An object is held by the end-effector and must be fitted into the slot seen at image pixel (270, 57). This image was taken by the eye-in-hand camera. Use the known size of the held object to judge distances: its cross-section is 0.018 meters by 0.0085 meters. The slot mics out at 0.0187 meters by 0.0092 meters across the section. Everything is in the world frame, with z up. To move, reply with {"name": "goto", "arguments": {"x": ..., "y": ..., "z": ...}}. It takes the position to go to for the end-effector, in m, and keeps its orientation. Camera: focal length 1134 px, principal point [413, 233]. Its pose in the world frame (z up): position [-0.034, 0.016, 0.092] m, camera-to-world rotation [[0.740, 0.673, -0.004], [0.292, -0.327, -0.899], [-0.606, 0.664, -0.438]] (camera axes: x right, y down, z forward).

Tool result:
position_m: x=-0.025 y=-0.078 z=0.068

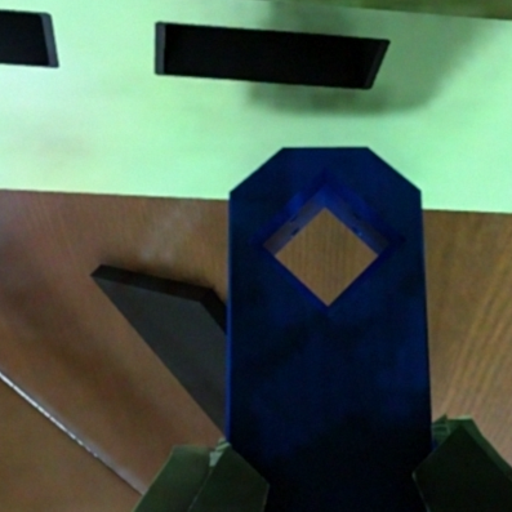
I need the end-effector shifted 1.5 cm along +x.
{"name": "goto", "arguments": {"x": -0.010, "y": -0.078, "z": 0.068}}
